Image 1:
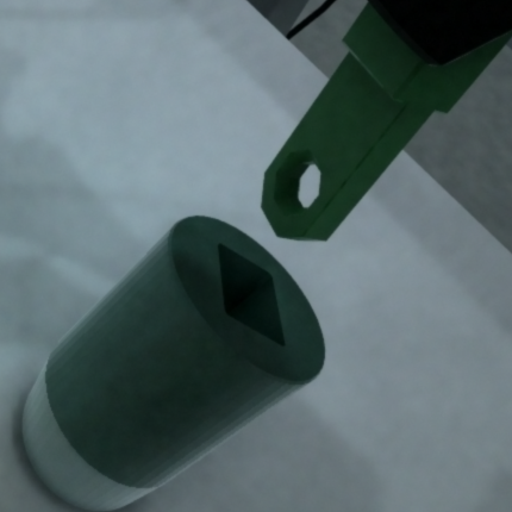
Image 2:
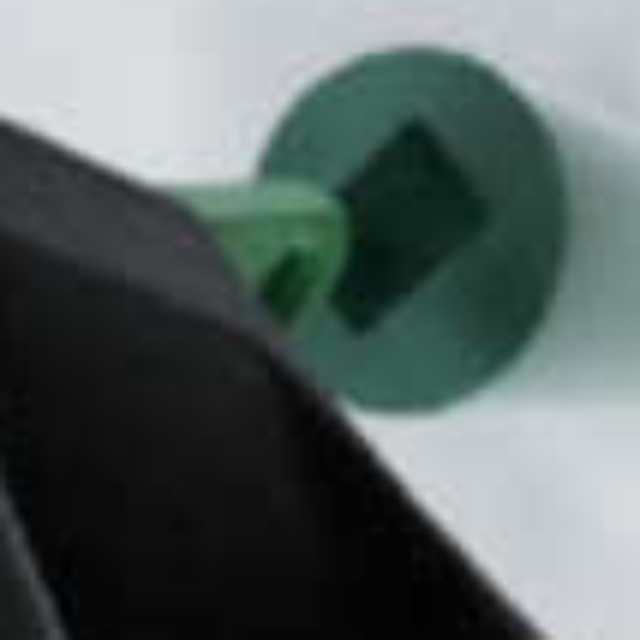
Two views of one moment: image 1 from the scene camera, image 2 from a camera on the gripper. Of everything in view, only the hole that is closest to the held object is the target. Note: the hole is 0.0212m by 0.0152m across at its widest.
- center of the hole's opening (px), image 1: (250, 292)
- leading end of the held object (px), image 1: (280, 224)
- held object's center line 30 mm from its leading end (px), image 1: (376, 97)
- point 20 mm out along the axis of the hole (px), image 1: (322, 230)
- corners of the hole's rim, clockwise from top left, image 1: (217, 241), (271, 274), (285, 348), (224, 313)
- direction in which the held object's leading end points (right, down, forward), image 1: [-0.38, 0.72, 0.59]
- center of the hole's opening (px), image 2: (386, 226)
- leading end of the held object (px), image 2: (308, 270)
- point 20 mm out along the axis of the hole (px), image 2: (275, 204)
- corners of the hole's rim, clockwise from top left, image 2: (289, 236), (416, 111), (497, 216), (356, 341)
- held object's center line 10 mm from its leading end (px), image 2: (257, 277)
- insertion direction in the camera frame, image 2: [0.72, 0.15, 0.68]
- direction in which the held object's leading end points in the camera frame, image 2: [0.63, 0.01, 0.78]
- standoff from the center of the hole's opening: 14.7 mm
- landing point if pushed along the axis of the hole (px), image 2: (388, 282)
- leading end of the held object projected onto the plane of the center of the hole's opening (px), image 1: (229, 269)

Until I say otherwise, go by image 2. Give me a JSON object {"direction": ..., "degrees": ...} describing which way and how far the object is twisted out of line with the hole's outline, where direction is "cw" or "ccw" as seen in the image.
{"direction": "ccw", "degrees": 17}

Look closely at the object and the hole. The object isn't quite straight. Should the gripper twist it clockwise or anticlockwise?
clockwise

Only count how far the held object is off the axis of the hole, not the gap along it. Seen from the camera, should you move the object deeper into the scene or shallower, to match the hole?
Deeper

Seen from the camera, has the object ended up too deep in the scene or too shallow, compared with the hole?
Too shallow

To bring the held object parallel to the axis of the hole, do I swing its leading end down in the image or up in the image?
down

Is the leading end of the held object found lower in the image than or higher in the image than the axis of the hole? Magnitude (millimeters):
lower, 5.9 mm

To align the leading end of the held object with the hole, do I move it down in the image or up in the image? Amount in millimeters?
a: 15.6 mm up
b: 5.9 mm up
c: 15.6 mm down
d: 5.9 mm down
b

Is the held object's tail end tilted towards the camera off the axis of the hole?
yes

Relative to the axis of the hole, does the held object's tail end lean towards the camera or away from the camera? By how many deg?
towards, 9°

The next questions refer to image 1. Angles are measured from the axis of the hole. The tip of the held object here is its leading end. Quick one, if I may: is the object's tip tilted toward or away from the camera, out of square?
Away

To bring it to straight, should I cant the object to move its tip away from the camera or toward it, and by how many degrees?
Tip toward the camera, 7°
